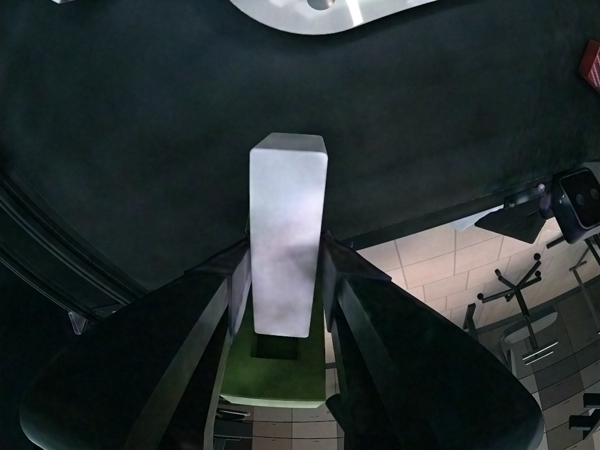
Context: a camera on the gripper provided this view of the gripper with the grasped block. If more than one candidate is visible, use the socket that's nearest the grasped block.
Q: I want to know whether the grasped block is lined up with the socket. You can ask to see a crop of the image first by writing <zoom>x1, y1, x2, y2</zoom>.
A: <zoom>140, 110, 460, 430</zoom>
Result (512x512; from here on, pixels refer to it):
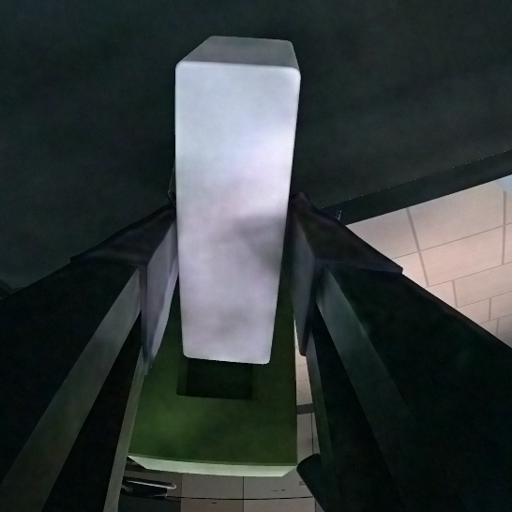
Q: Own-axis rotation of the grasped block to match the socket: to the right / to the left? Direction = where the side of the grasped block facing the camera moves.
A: Right
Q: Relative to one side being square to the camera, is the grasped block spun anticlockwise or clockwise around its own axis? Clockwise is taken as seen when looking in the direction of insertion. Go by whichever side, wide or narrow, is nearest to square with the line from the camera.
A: Clockwise
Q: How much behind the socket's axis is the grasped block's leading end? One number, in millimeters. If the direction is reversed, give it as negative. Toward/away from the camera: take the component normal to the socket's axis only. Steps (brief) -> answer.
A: Leading end at [232, 311], socket at [220, 335]
Gap along the axis ≈ 8.4 mm
Pushed straight in, it lands at [231, 324]
Its miss has a component of 10.9 px away from the viewer
Scale that way ≈ 3.18 px/mm
Offset = 10.9 / 3.18 = 3.4 mm
Answer: 3.4
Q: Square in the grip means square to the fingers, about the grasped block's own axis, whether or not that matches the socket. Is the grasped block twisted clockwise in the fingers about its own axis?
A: Yes
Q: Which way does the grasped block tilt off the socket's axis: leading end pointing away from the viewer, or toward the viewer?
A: Toward
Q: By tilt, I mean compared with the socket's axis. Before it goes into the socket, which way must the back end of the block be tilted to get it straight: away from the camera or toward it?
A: The back end must be tilted 21° toward the camera.
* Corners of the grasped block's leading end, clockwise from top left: [203, 268], [271, 273], [269, 365], [183, 357]
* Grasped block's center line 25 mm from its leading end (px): [235, 233]
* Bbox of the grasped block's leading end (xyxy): [183, 268, 271, 365]
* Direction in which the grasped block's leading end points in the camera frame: [-0.06, 0.90, 0.43]
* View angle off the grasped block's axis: 47°
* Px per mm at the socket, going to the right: 3.6
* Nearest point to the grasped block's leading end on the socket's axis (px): [220, 322]
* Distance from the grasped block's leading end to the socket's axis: 4.6 mm
